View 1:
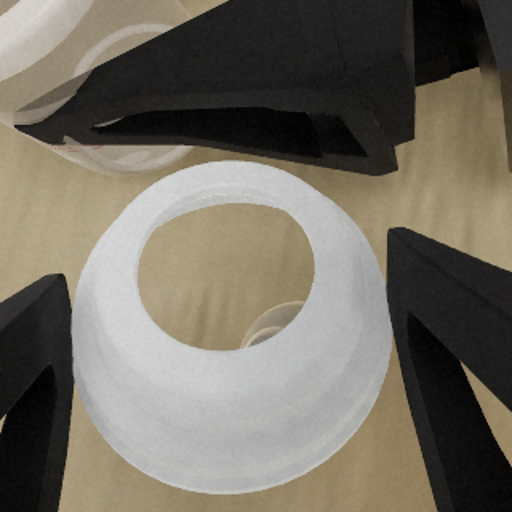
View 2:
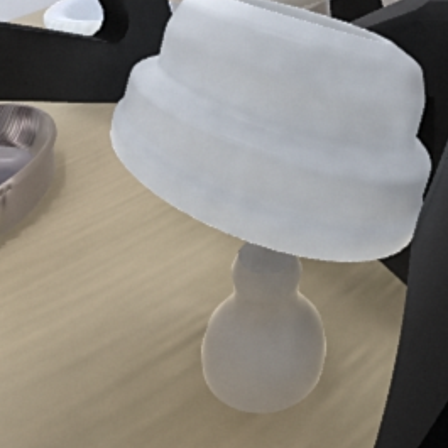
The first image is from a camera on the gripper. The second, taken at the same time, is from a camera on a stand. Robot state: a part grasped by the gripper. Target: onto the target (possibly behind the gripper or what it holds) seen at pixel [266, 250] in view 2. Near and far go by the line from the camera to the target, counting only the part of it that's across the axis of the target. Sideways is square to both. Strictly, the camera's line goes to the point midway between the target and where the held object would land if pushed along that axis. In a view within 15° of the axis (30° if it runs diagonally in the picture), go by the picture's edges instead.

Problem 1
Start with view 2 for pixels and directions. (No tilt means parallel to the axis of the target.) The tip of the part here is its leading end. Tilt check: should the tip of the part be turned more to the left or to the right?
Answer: right
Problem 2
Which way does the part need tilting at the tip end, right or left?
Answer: Right
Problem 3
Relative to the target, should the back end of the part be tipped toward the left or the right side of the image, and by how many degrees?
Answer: Toward the left side, 20 degrees
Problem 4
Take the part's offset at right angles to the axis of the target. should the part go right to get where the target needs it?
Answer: no
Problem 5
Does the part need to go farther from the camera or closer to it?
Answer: Closer to the camera, by 6 mm.
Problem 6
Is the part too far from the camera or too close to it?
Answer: Too far from the camera, by 6 mm.
